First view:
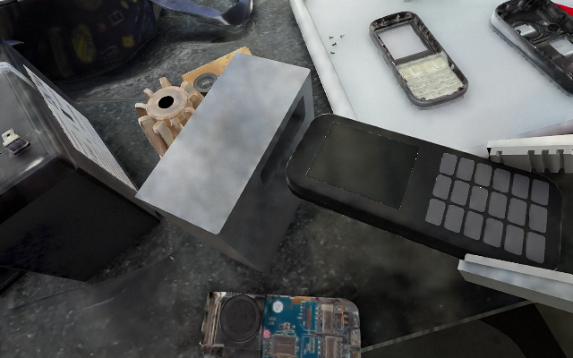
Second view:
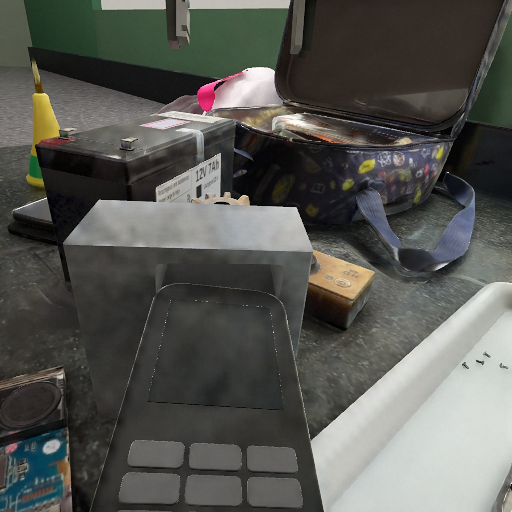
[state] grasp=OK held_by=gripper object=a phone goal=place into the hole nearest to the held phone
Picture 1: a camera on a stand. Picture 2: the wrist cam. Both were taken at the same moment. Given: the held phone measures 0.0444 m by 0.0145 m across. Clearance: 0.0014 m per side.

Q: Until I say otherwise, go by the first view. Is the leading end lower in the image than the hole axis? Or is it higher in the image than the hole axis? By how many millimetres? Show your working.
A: Leading end at (299, 149), hole at (284, 141)
Gap along the axis ≈ 7.3 mm
Pushed straight in, it lands at (286, 144)
Its miss has a component of 2.4 px toward the bottom of the picture
Scale that way ≈ 2.09 px/mm
Offset = 2.4 / 2.09 = 1.1 mm
=> 1.1 mm lower
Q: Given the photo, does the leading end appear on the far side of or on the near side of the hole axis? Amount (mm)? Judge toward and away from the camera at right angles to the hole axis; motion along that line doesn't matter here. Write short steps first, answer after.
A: The first view: leading end at (299, 149), hole at (284, 141)
The second view: leading end at (219, 300), hole at (219, 282)
Let g be the gap along the axis, d the offset away from the first view's camera, and s the offset downward in the first view
s ≈ 1.1 mm
In the first view it looks 7.9 mm out along the axis: 0.94 g + 0.35 d = 7.9
In the second view it looks 6.6 mm out along the axis: 0.55 g + 0.73 d + 0.41 s = 6.6
Solving: g = 7.3 mm, d = 2.9 mm
=> 2.9 mm to the far side
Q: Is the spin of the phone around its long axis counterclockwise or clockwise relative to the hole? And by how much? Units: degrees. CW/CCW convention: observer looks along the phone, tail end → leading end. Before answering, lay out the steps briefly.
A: Across its leading end, its midline runs from (283, 177) to (314, 124)
Matched to the hole, that would run from (284, 179) to (313, 121)
So it's rolled about 7° clockwise
=> 7 degrees clockwise
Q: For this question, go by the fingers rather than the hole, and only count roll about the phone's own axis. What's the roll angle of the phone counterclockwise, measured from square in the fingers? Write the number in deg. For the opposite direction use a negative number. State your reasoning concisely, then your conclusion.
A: Across its leading end, its midline runs from (283, 177) to (314, 124)
Square in the fingers, that would run from (284, 179) to (313, 121)
So it's rolled about 7° clockwise
=> -7
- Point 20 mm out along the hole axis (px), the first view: (323, 154)
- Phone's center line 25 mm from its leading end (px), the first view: (349, 165)
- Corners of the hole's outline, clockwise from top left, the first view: (303, 93), (306, 116), (266, 191), (258, 174)
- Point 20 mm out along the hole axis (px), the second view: (217, 316)
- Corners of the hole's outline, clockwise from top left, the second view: (153, 261), (284, 264), (279, 302), (156, 300)
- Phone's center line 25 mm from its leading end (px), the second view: (217, 350)
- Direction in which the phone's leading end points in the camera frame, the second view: [-0.06, -0.49, 0.87]
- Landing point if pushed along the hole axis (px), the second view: (220, 289)
